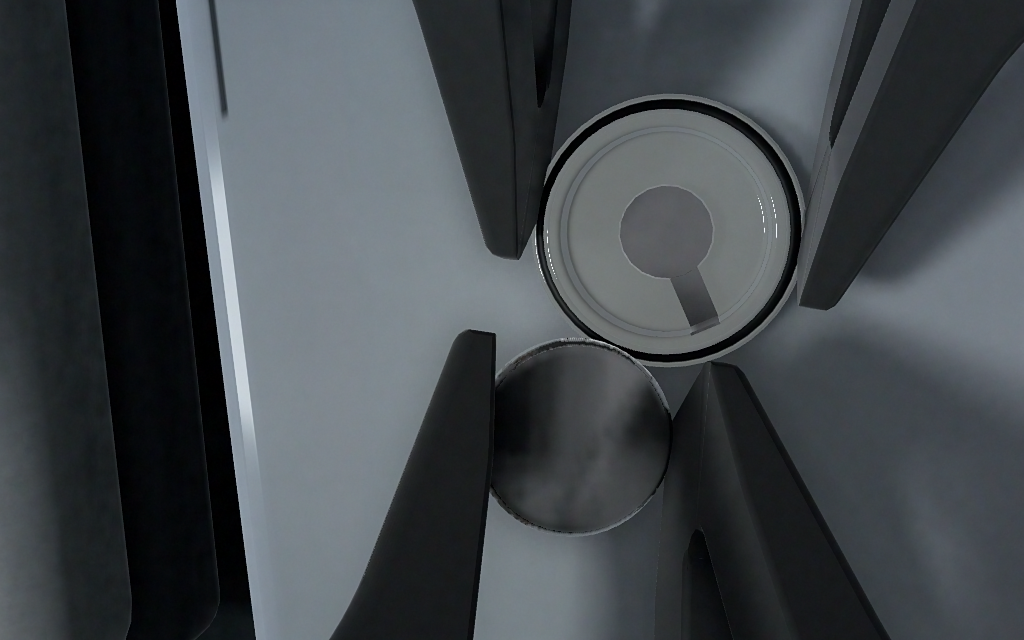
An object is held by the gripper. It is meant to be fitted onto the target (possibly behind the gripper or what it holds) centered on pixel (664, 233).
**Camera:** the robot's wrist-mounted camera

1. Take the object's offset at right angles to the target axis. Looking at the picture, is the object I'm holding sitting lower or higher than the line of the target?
lower
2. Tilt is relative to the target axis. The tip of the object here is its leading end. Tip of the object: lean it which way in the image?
Right
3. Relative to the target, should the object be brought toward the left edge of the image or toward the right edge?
It should be brought toward the right edge.
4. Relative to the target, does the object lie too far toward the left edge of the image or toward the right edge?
It lies too far toward the left edge.
